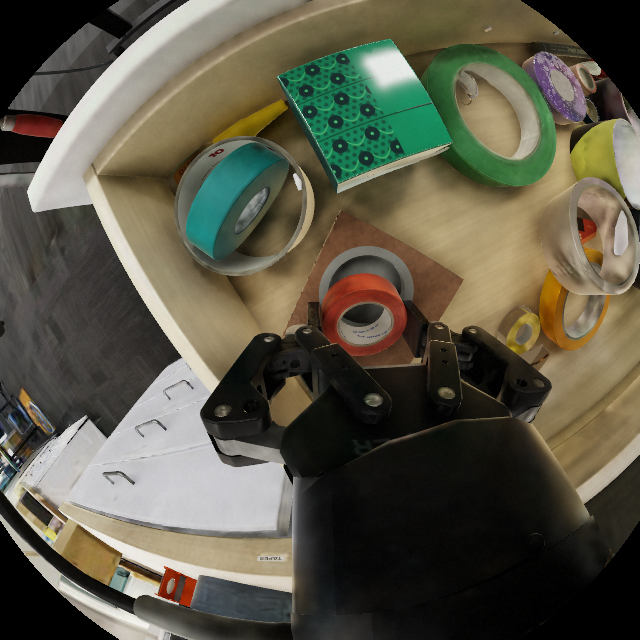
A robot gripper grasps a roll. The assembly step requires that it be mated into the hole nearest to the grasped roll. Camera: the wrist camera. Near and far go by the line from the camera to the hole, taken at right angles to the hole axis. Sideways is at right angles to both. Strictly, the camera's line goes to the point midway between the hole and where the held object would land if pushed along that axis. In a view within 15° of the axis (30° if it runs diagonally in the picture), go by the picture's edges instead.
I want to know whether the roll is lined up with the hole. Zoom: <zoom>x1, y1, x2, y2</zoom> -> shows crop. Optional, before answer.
<zoom>260, 210, 440, 390</zoom>
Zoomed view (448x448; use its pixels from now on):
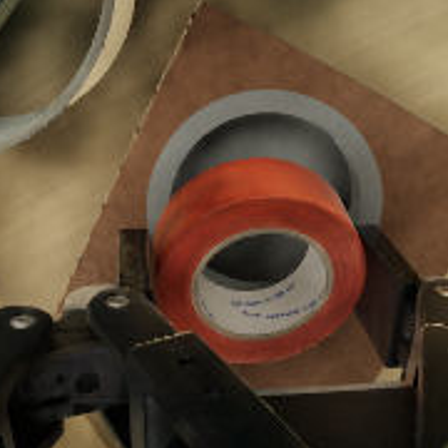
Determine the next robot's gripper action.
Swing the roll's tail end 14° toward the camera, pivoting on its leading end. Move the roll 7.0 mm right and 5.1 mm toward the camera. Then slide it straight in.
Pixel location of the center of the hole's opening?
(267, 209)
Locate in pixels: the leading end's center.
(251, 244)
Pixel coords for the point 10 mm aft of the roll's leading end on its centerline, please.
(257, 266)
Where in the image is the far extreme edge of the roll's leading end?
(276, 312)
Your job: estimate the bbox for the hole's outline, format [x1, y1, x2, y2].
[169, 112, 361, 297]
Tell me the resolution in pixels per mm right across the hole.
3.6
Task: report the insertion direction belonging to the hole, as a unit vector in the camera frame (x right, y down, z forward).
[0.04, -0.41, 0.91]
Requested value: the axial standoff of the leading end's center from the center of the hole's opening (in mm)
8.0
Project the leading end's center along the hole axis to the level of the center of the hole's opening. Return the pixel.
(248, 233)
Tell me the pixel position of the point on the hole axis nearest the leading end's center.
(270, 219)
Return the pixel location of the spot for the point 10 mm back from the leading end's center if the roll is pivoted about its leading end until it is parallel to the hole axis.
(255, 258)
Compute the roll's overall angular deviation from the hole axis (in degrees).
14
